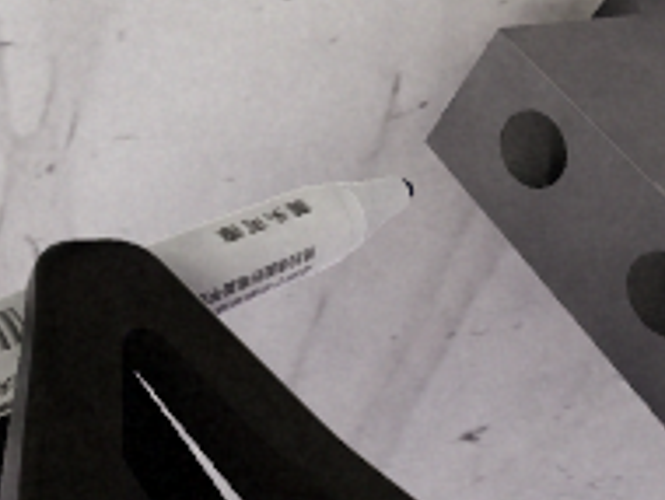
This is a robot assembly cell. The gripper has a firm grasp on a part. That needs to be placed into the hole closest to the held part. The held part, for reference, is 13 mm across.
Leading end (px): (411, 186)
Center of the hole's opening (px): (532, 149)
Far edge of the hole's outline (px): (501, 155)
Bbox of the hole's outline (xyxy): [499, 109, 566, 188]
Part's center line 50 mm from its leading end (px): (224, 263)
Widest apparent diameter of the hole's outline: 81 px
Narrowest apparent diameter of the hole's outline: 65 px
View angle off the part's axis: 35 degrees
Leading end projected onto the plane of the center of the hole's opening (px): (528, 164)
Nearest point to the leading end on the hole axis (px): (414, 170)
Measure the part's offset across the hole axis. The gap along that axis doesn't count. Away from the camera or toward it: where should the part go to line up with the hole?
Toward it
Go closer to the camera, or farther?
Closer.
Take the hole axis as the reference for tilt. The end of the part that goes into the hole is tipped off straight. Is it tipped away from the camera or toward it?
away
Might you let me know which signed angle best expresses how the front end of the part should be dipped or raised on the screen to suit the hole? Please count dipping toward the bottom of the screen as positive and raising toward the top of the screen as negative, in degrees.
+7°
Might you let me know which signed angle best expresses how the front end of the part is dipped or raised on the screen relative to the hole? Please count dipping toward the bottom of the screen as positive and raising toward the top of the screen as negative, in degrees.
-7°
